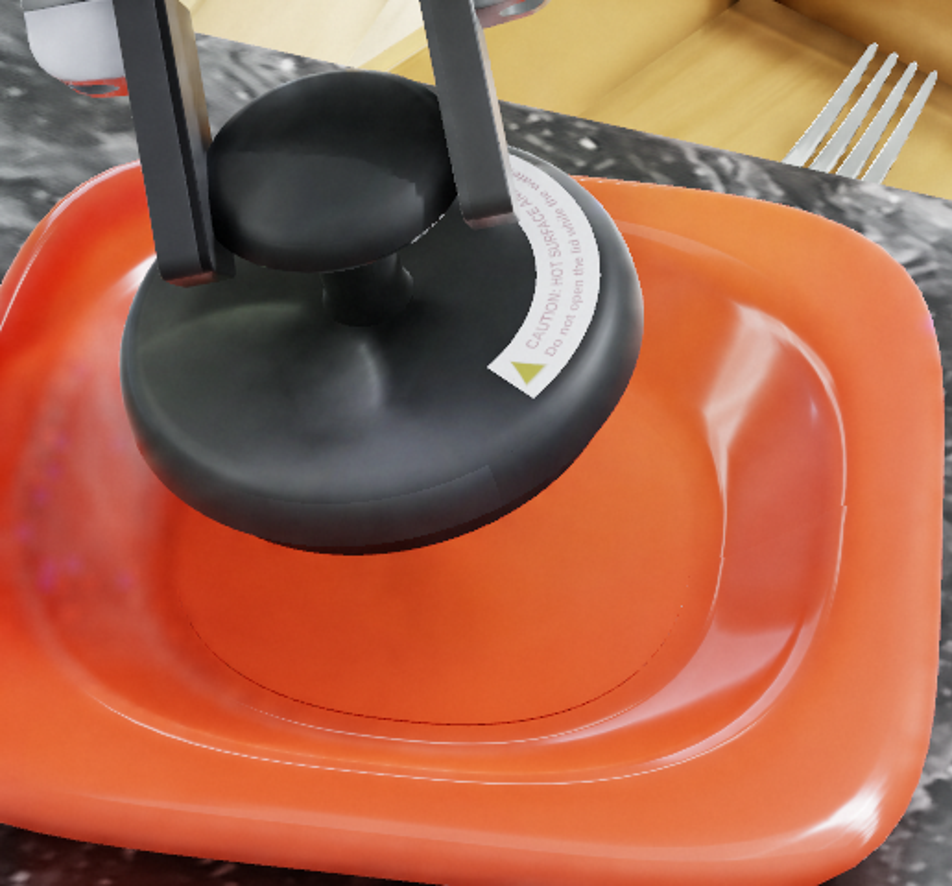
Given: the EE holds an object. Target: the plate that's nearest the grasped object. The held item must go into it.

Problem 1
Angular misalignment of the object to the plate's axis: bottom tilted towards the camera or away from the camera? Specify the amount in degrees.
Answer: 5° away
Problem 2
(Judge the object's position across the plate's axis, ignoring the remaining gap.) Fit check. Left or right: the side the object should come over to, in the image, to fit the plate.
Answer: Right
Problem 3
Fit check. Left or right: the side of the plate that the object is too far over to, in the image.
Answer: Left
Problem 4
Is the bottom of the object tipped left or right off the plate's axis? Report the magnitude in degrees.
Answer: 11° right
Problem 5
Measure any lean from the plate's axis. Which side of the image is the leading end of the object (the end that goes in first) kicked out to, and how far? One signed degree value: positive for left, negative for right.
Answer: -11°
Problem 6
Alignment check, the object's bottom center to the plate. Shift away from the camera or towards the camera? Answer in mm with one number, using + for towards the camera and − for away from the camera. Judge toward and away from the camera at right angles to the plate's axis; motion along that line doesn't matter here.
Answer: -1
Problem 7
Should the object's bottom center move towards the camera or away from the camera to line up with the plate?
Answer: Away
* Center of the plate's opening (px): [437, 459]
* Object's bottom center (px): [392, 376]
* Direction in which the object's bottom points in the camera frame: [0.15, 0.66, 0.74]
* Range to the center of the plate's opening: 43.3 cm
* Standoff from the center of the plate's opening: 18 mm
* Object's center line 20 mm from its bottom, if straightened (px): [392, 269]
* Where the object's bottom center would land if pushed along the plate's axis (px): [392, 465]
